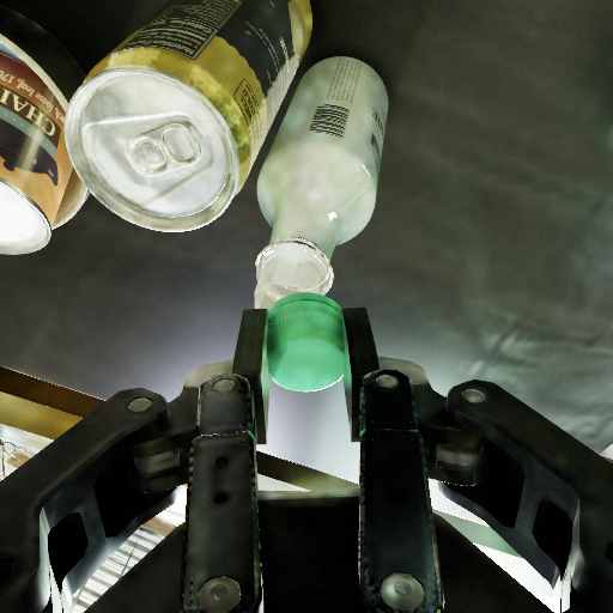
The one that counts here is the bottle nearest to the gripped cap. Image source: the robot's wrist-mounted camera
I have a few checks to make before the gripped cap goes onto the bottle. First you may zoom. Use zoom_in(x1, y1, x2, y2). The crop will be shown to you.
zoom_in(220, 230, 400, 410)
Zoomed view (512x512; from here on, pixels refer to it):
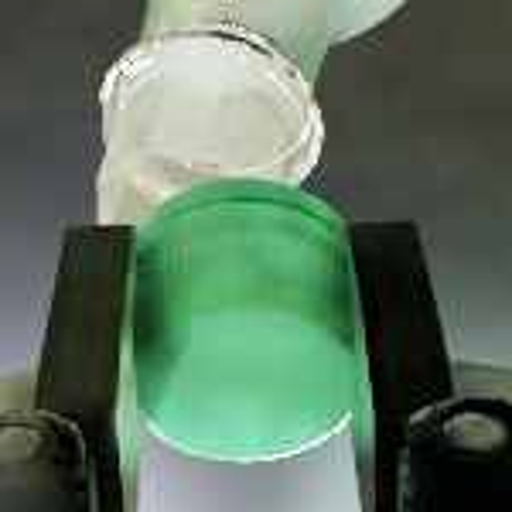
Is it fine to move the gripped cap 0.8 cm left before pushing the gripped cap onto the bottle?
Not yet. Tilt the gripped cap's tail end 10° left and 3° away from the camera, pivoting on its leading end. Then make that move, and push it straight on.
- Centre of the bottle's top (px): [183, 216]
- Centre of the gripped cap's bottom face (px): [242, 264]
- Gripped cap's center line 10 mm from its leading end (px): [243, 328]
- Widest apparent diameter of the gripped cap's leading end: 228 px
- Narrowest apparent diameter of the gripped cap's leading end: 166 px
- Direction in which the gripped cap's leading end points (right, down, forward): [-0.01, -0.66, 0.75]
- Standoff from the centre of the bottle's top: 0.5 cm
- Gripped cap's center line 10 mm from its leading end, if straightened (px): [227, 328]
